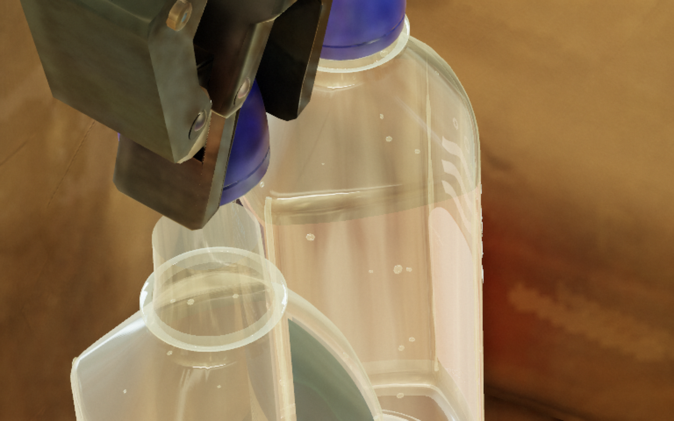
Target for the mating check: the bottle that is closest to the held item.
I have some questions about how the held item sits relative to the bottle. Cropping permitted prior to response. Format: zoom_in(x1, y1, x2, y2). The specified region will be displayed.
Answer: zoom_in(70, 90, 330, 350)
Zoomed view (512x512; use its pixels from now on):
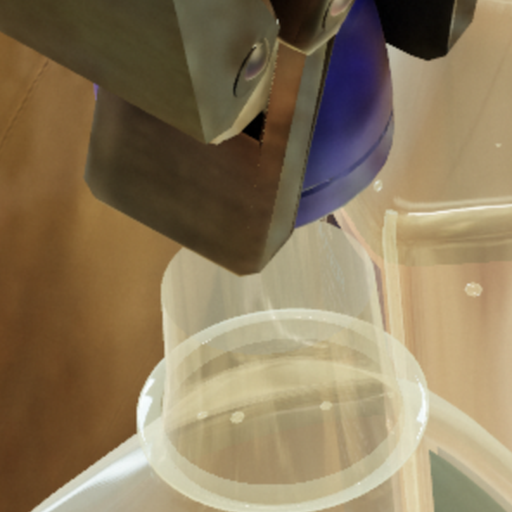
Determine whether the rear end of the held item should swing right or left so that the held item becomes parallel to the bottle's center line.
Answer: Right
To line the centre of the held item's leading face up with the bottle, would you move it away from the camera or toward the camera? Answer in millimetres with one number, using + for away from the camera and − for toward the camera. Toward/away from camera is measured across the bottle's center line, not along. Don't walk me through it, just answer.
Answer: -6
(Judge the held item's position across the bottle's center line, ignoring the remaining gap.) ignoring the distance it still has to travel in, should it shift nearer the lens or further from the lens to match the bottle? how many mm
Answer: nearer the lens, 6 mm
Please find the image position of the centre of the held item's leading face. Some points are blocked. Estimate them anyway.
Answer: [255, 151]
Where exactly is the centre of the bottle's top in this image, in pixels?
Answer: [267, 282]
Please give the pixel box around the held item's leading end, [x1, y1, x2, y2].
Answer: [116, 64, 395, 242]
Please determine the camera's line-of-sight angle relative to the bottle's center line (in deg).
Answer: 48.8°
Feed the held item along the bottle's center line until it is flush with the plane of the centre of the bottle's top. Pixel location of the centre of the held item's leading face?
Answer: [266, 245]
